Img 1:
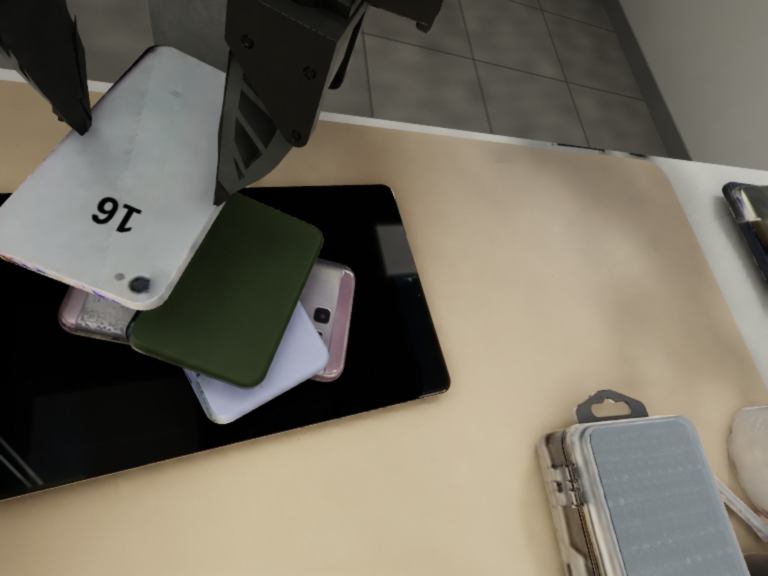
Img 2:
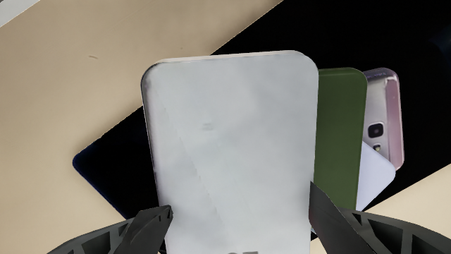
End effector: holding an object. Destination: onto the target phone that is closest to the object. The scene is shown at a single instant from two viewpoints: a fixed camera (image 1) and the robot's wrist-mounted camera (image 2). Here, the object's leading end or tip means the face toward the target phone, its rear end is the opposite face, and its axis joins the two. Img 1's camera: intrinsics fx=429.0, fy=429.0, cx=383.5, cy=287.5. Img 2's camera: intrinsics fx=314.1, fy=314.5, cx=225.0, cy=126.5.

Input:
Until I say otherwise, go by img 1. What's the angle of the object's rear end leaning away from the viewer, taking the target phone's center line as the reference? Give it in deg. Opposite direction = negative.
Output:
-1
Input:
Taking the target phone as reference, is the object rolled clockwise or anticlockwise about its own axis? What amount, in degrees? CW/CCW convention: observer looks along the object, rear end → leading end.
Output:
0°
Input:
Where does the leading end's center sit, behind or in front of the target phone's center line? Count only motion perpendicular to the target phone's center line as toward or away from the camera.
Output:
Behind
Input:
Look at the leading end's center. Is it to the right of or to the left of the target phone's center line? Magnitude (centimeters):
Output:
Left, 2.84 cm
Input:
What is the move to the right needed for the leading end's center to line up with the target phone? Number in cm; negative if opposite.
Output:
2.84
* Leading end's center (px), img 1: (156, 169)
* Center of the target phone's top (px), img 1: (236, 277)
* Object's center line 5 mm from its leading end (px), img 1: (154, 162)
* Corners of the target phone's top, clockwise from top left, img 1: (217, 182), (327, 230), (258, 390), (117, 339)
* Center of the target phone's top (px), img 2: (303, 159)
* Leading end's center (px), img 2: (235, 194)
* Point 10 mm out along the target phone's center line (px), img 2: (308, 168)
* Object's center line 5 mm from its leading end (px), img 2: (235, 201)
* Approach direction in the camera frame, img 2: [-0.01, -0.35, 0.94]
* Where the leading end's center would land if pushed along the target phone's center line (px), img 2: (231, 146)
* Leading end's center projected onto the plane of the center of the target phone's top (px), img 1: (169, 229)
